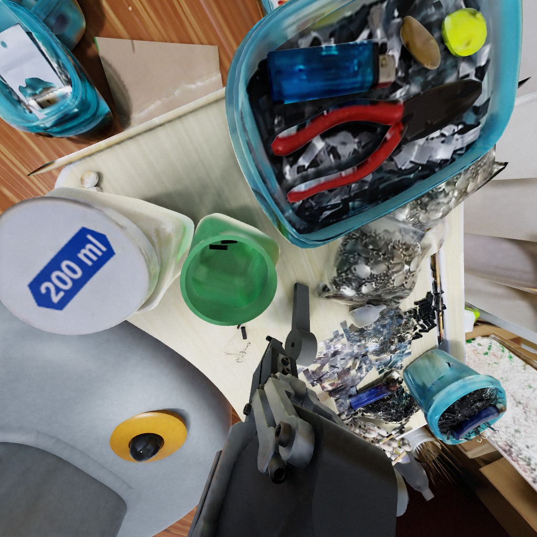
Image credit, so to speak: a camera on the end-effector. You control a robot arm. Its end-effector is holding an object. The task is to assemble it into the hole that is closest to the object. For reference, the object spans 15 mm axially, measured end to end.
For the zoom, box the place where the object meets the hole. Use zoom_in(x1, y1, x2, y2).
zoom_in(230, 290, 330, 390)
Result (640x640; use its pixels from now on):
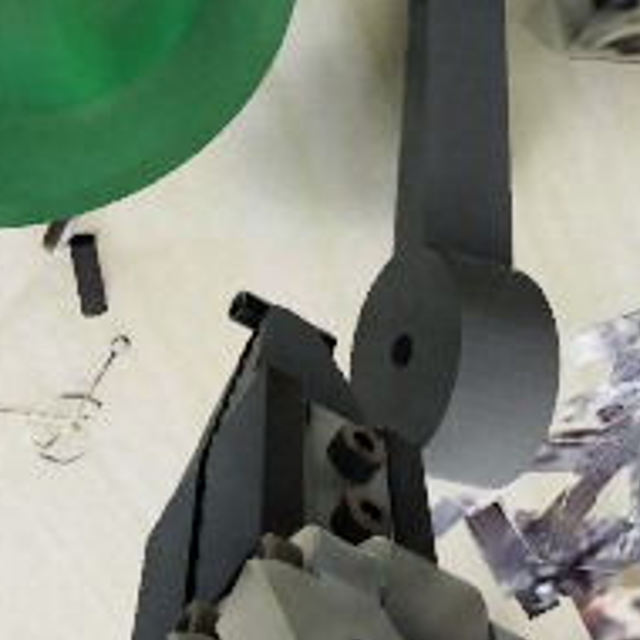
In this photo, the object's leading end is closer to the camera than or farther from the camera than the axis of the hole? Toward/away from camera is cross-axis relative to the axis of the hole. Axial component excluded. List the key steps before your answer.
Leading end at [326, 350], hole at [401, 351]
Gap along the axis ≈ 16.4 mm
Pushed straight in, it lands at [426, 374]
Its miss has a component of 28.1 px closer to the camera
Scale that way ≈ 3.58 px/mm
Offset = 28.1 / 3.58 = 7.8 mm
So: closer
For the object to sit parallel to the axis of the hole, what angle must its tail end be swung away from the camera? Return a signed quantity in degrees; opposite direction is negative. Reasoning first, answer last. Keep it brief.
If it were straight, the object would be seen about 63° from end-on
It's seen about 66° from end-on
Its tail end leans 66 - 63 = 3° farther from the camera, so its leading end points closer to the camera
So: -3
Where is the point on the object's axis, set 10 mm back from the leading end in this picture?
[266, 319]
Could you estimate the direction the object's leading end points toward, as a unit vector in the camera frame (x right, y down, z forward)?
[0.85, 0.50, 0.18]
